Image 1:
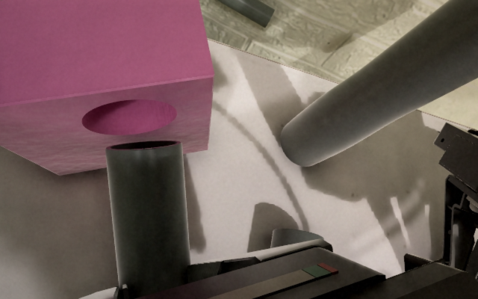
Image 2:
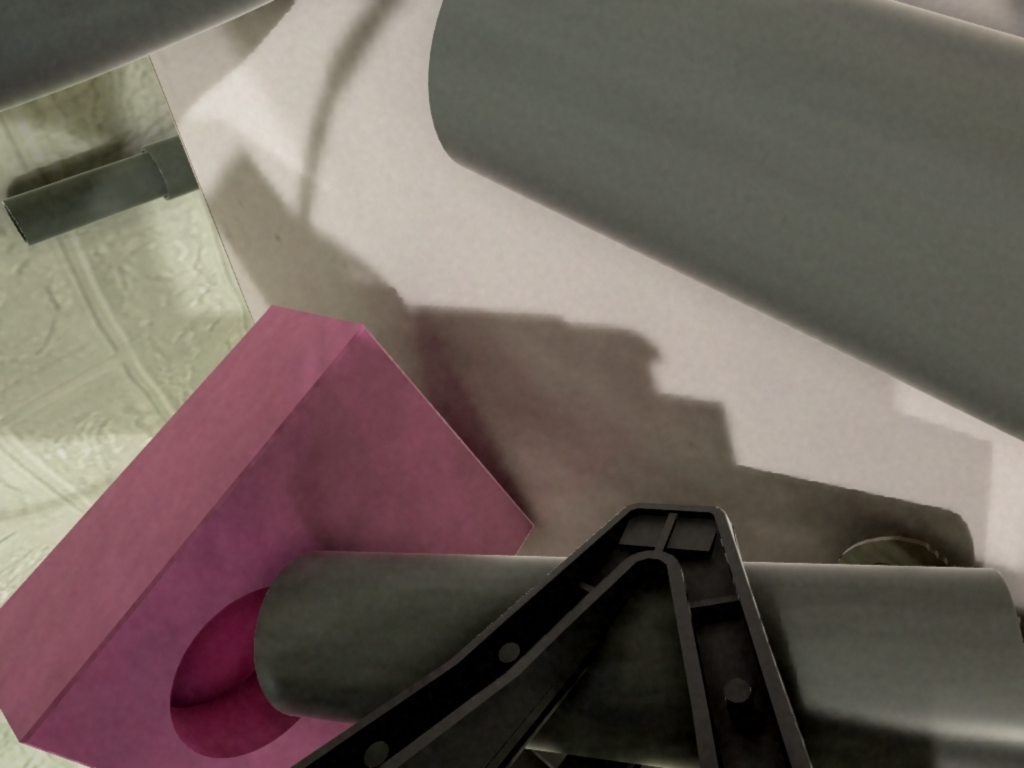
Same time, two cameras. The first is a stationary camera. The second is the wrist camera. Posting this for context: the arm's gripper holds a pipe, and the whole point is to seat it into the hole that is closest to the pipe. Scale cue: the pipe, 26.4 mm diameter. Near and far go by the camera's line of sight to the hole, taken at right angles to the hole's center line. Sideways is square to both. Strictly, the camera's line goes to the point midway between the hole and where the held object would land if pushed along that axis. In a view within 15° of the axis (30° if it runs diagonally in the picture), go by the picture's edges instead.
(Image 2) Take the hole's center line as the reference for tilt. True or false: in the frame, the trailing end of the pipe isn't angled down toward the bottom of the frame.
True
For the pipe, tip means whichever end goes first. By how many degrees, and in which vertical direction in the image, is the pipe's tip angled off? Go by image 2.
23° down
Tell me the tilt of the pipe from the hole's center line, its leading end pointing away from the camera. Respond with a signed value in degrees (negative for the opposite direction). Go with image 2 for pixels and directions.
-4
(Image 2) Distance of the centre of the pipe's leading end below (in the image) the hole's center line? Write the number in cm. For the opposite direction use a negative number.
-0.96
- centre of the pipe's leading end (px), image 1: [144, 144]
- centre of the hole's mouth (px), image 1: [131, 119]
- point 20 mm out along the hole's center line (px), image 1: [139, 177]
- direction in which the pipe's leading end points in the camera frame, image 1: [-0.05, -0.99, -0.13]
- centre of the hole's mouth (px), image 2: [259, 670]
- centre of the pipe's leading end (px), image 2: [309, 630]
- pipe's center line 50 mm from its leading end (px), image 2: [592, 653]
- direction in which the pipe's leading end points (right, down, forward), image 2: [-0.91, 0.07, 0.40]
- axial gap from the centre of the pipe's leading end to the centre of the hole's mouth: 0.64 cm
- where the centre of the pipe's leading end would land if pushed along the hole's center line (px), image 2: [289, 615]
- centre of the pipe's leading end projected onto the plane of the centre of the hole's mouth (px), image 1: [142, 127]
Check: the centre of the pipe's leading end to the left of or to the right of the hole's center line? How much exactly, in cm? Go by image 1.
right, 0.31 cm
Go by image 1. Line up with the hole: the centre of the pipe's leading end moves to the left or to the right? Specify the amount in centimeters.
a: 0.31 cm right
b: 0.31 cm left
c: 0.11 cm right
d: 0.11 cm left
b
